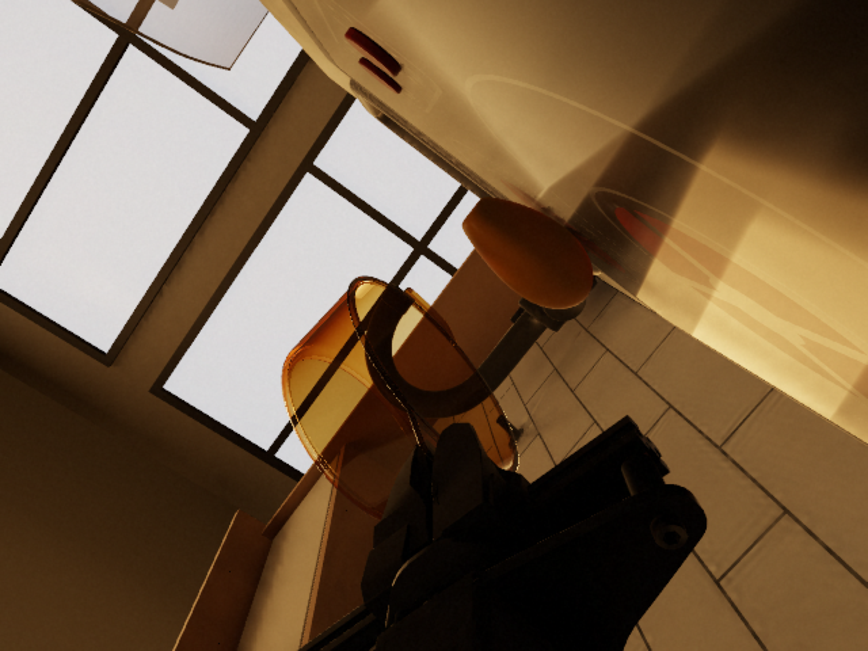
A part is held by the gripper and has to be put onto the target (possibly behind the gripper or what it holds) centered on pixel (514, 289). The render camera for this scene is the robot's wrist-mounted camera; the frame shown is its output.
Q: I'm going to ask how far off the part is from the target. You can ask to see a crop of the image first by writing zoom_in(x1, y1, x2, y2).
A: zoom_in(250, 230, 600, 580)
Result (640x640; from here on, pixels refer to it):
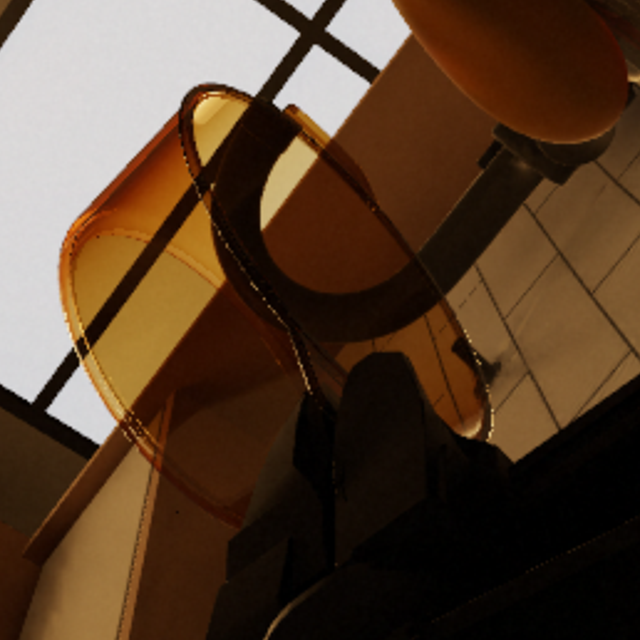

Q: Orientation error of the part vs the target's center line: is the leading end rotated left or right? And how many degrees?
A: 13° right

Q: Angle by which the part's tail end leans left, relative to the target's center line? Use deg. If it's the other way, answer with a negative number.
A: 13

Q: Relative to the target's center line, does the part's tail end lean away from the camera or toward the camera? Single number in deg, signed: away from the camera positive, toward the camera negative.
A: 4
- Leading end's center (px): (347, 255)
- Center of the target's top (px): (484, 108)
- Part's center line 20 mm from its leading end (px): (270, 318)
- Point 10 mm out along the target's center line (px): (450, 151)
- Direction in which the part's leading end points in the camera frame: [0.74, -0.62, -0.26]
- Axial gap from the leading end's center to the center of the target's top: 37.3 mm
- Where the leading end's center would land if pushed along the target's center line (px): (469, 97)
